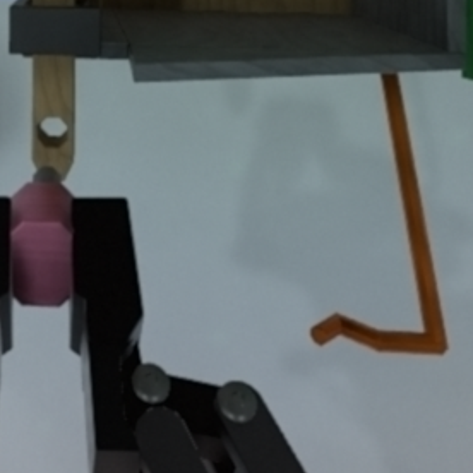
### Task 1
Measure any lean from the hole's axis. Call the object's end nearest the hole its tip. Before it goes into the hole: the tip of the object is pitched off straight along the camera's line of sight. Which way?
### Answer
Toward the lens
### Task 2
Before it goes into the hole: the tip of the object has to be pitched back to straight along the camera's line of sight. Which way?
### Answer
Away from the lens
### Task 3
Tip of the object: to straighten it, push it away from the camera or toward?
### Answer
Away
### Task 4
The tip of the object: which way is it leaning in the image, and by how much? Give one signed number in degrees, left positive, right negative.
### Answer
2.8°
